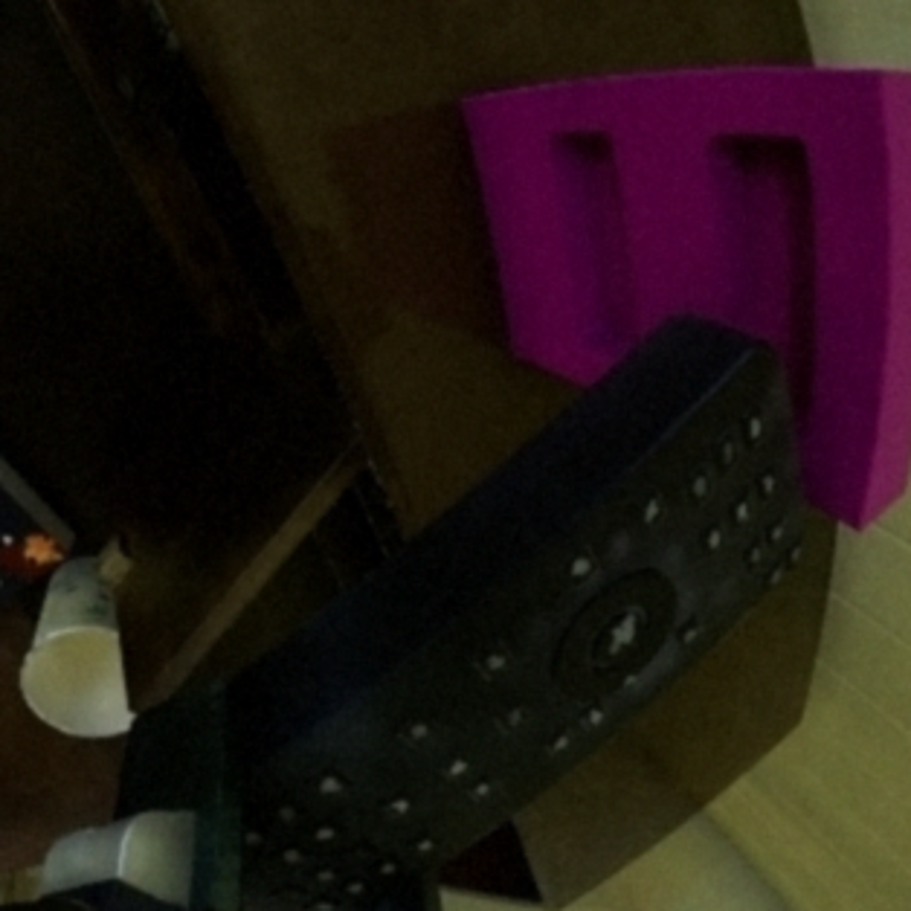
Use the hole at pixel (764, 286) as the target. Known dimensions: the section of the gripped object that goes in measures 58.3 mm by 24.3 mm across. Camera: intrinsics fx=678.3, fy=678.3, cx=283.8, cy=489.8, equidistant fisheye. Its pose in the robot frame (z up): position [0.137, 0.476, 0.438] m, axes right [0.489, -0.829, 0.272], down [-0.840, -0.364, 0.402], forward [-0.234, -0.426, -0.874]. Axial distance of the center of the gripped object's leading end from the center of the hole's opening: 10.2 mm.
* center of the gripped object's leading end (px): x=759, y=431
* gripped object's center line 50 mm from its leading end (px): x=579, y=603
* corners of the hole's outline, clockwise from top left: x=702, y=131, x=807, y=137, x=807, y=443, x=720, y=402
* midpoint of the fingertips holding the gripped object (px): x=301, y=761
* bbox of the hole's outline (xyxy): [702, 131, 807, 443]
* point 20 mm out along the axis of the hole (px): x=701, y=311
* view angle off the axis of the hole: 39.4°
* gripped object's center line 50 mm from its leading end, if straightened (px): x=565, y=536
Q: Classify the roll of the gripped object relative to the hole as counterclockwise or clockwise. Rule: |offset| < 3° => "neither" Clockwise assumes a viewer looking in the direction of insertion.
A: neither
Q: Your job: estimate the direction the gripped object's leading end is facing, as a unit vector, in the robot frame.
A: [0.93, -0.37, 0.03]
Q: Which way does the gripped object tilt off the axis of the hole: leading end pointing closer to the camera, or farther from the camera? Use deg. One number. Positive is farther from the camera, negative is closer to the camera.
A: -13.6
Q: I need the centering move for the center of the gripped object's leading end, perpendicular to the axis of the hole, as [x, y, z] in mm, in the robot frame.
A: [17.0, 18.6, -6.7]
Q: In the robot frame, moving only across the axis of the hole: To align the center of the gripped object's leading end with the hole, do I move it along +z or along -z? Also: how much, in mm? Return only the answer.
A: -z, 6.7 mm
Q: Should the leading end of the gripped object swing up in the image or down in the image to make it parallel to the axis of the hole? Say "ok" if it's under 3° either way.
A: down
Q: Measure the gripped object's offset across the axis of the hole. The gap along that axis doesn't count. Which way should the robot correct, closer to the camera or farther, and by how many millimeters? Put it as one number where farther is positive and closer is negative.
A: -9.1 mm
